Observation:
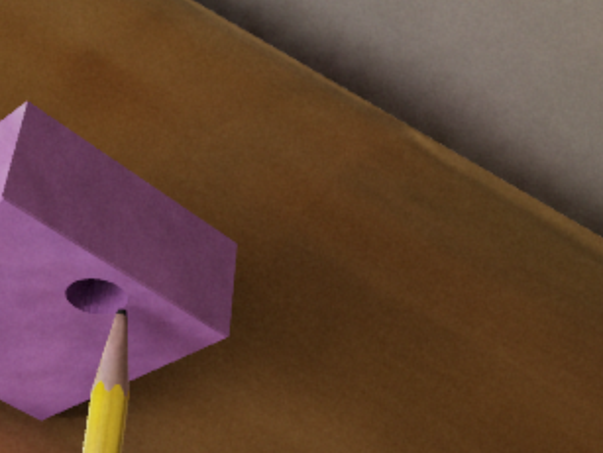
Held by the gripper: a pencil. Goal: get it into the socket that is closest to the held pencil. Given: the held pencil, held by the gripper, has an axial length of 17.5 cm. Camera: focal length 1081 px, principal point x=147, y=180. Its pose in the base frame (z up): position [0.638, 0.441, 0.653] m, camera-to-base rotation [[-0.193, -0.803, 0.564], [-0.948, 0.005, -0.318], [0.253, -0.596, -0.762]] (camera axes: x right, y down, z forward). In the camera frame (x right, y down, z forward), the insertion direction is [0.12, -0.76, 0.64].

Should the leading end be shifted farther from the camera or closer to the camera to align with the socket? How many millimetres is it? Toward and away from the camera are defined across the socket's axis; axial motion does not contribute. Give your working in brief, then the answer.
Leading end at x=122, y=308, socket at x=96, y=296
Gap along the axis ≈ 1.4 mm
Pushed straight in, it lands at x=123, y=302
Its miss has a component of 0.9 px farther from the camera
Scale that way ≈ 2.83 px/mm
Offset = 0.9 / 2.83 = 0.3 mm
So: closer, 0.3 mm

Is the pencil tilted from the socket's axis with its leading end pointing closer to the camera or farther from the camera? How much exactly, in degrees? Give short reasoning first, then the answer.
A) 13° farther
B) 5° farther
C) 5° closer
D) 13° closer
If it were straight, the pencil would be seen about 57° from end-on
It's seen about 70° from end-on
Its back end leans 70 - 57 = 13° farther from the camera, so its leading end points closer to the camera
So: D

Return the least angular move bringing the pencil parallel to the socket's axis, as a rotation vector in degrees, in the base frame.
[4, 12, -2]

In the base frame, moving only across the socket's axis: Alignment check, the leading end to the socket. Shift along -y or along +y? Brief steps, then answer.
Move right ≈ -5.3 mm, along [-0.32, -0.94, 0.14]
Move farther from the camera ≈ -0.3 mm, along [-0.04, -0.13, -0.99]
y: -5.3 × -0.94 + -0.3 × -0.13 = 5.0 mm
So: +y

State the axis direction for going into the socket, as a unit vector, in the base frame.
[0.95, -0.32, 0.00]

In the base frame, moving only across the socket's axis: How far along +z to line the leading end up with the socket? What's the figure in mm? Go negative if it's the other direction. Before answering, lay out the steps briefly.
Move right ≈ -5.3 mm, along [-0.32, -0.94, 0.14]
Move farther from the camera ≈ -0.3 mm, along [-0.04, -0.13, -0.99]
z: -5.3 × 0.14 + -0.3 × -0.99 = -0.4 mm
So: -0.4

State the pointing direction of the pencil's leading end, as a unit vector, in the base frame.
[0.94, -0.28, 0.22]

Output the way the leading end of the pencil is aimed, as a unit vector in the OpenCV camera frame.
[0.14, -0.88, 0.45]

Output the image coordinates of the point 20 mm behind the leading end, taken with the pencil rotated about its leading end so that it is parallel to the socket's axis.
x=107, y=401
